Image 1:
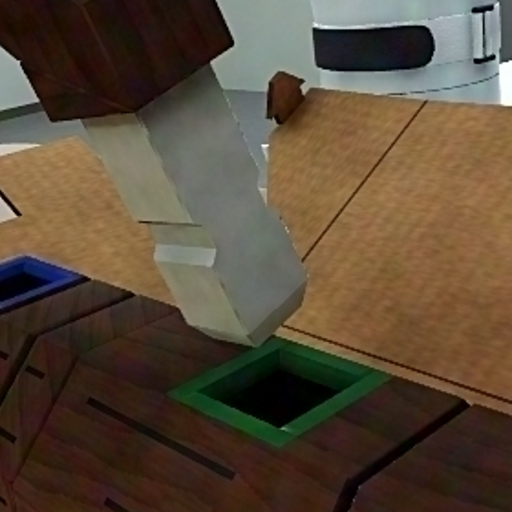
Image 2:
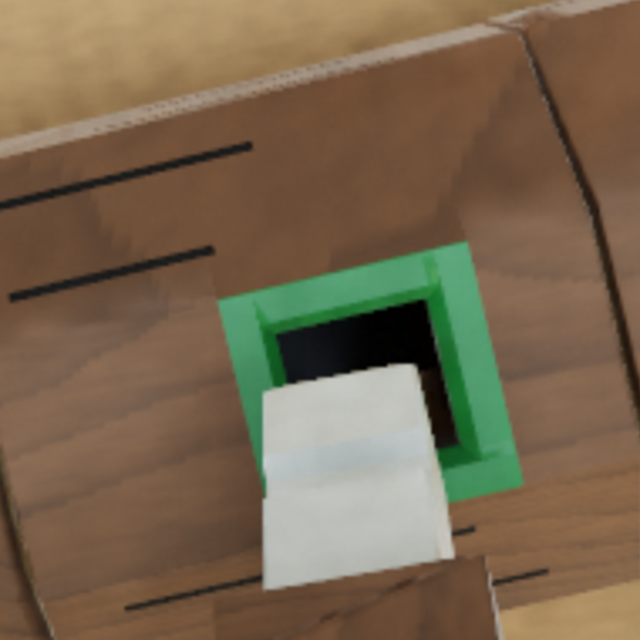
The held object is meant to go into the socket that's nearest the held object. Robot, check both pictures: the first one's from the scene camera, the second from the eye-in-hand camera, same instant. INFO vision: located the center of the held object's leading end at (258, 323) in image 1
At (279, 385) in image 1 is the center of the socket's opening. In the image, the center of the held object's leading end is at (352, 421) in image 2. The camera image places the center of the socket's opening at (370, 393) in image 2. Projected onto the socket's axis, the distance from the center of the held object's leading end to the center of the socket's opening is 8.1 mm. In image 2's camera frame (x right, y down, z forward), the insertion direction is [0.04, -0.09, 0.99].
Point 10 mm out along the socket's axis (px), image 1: (271, 313)
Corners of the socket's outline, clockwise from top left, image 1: (202, 390), (279, 350), (357, 378), (279, 425)
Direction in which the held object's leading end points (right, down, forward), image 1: [0.41, 0.84, 0.35]
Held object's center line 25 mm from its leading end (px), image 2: (365, 598)
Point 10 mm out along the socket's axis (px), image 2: (384, 417)
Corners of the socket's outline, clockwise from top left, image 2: (267, 330), (434, 291), (472, 455), (306, 494)
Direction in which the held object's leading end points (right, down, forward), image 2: [0.10, -0.39, 0.91]
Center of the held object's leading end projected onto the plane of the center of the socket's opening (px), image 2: (342, 402)
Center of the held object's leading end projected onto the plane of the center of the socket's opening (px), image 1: (264, 380)
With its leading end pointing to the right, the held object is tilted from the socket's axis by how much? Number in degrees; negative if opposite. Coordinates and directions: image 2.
3
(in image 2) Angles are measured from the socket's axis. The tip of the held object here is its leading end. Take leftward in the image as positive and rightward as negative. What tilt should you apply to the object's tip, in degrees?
3°
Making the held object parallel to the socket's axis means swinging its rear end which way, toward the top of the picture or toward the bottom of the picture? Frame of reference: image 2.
Up
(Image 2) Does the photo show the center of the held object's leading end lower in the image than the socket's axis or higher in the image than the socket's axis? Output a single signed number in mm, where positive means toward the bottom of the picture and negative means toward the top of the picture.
0.8
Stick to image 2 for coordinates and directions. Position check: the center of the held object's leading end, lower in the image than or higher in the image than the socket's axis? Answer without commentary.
Lower
